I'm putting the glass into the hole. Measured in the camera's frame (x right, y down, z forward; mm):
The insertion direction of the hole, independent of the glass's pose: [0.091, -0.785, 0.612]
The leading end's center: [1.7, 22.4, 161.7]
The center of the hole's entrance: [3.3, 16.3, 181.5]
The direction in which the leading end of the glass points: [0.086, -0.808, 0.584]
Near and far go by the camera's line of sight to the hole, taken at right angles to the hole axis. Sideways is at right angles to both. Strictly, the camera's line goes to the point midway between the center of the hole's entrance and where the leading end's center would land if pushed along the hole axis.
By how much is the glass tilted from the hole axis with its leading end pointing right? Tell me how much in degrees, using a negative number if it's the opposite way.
0
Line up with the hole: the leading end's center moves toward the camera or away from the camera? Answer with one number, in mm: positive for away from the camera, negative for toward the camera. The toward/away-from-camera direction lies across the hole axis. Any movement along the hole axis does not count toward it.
12
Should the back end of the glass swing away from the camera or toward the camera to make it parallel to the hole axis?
Toward
